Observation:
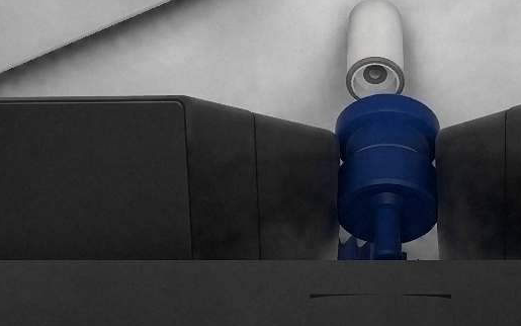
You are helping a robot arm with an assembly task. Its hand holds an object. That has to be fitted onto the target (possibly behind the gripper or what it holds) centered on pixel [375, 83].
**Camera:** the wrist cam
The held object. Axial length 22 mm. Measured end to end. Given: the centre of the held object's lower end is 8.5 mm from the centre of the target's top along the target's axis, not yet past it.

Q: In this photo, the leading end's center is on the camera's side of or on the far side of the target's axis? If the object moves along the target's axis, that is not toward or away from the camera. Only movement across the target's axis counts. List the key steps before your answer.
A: Leading end at x=387, y=128, target at x=375, y=83
Gap along the axis ≈ 8.5 mm
Pushed straight on, it lands at x=386, y=92
Its miss has a component of 9.4 px away from the camera
Scale that way ≈ 5.71 px/mm
Offset = 9.4 / 5.71 = 1.6 mm
So: Far side
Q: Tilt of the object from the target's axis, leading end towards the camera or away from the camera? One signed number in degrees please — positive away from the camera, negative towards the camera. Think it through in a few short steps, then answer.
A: Leading end at x=387, y=128
20 mm back along its center line: x=387, y=245
If it were straight, that would be at x=388, y=226
The difference has a component of 21.5 px away from the camera
At about 6.06 px/mm, that's 21.5 / 6.06 = 3.5 mm
Its back end leans asin(3.5 / 20) = 10° that way, so its leading end points towards the camera
So: -10
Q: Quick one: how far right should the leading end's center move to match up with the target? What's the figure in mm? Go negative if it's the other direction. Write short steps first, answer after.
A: Leading end at x=387, y=128, target at x=375, y=83
Gap along the axis ≈ 8.5 mm
Pushed straight on, it lands at x=386, y=92
Its miss has a component of 11.7 px right
Scale that way ≈ 6.97 px/mm
Offset = 11.7 / 6.97 = 1.7 mm
So: -1.7
